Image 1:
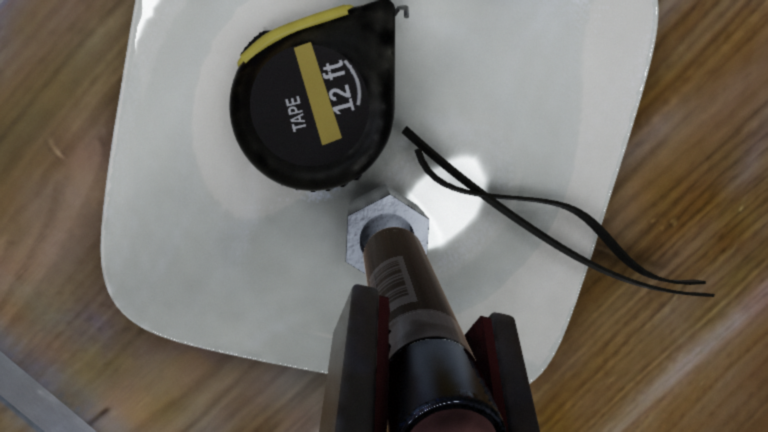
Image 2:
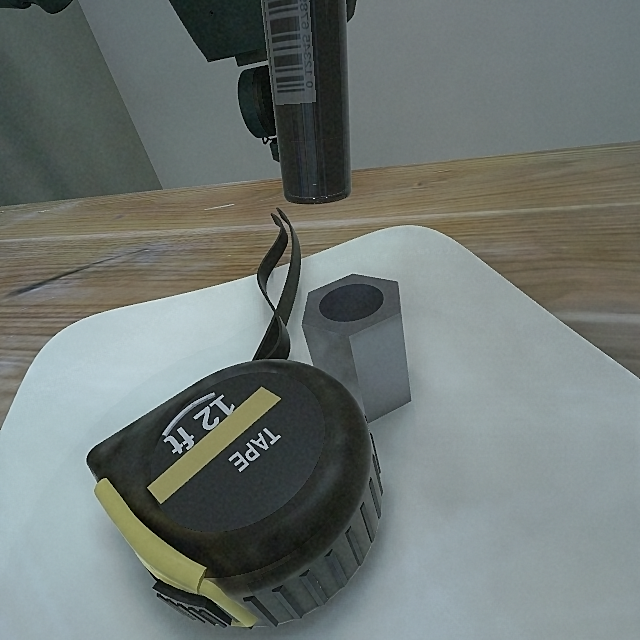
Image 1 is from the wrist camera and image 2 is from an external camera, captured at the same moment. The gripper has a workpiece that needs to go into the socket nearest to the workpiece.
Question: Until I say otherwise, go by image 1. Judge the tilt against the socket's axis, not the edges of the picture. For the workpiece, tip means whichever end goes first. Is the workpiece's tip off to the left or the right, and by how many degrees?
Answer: The left, 3.0°
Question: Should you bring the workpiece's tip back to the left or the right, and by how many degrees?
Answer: The right, 3.0°
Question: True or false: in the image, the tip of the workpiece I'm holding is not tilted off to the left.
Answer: False
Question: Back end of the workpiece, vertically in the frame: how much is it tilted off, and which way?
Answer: 10.0°, down
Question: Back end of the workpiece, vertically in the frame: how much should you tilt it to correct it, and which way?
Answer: 10.0°, up
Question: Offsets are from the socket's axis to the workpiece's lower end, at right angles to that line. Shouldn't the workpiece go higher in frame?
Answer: No
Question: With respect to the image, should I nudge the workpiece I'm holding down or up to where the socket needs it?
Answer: down
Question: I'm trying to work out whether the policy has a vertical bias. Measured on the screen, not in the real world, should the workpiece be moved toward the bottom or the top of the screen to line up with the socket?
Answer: Bottom
